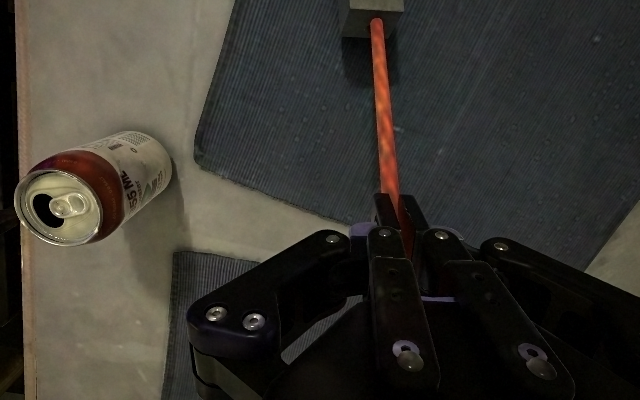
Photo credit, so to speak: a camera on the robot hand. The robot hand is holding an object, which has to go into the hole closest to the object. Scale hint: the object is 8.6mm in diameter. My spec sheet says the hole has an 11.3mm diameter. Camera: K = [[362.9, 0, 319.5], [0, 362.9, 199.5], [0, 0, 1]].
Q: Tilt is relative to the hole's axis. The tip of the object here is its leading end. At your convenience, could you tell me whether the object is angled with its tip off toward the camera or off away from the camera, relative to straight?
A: Away
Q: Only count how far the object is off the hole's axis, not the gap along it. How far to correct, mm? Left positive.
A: 3.6 mm
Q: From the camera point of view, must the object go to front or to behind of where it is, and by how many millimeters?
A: To behind, 16.6 mm
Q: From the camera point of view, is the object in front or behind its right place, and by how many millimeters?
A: In front, 16.6 mm
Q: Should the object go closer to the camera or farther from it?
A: Farther
